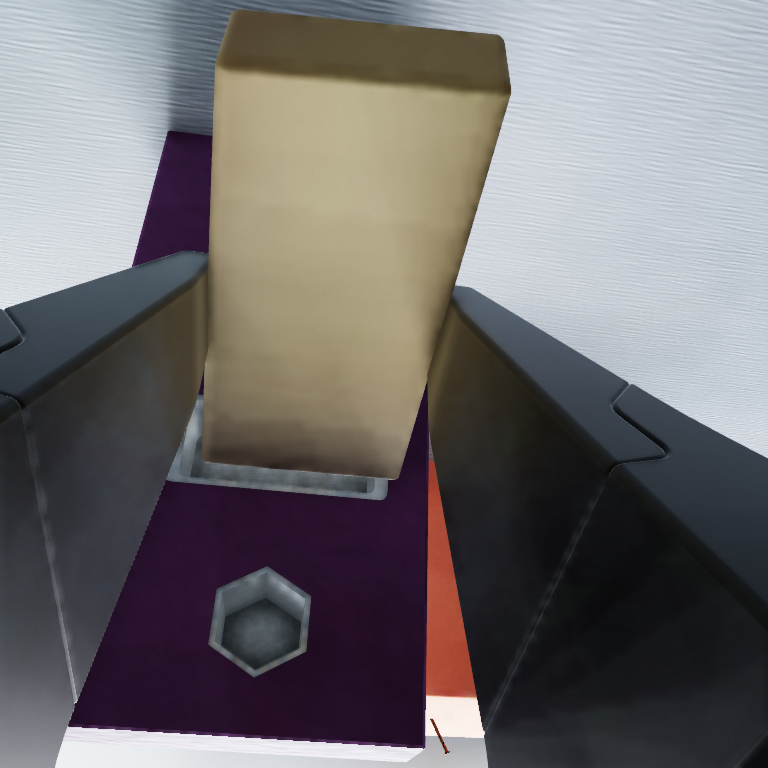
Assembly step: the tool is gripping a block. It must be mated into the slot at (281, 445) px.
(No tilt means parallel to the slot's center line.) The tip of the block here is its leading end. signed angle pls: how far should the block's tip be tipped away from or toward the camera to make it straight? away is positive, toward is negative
+8°
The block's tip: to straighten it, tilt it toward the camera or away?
Away, by 8°.
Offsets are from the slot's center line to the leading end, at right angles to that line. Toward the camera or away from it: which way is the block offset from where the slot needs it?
Toward
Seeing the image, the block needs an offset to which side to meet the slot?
The left
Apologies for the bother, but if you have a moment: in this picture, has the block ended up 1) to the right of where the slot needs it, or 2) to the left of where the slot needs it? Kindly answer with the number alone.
1
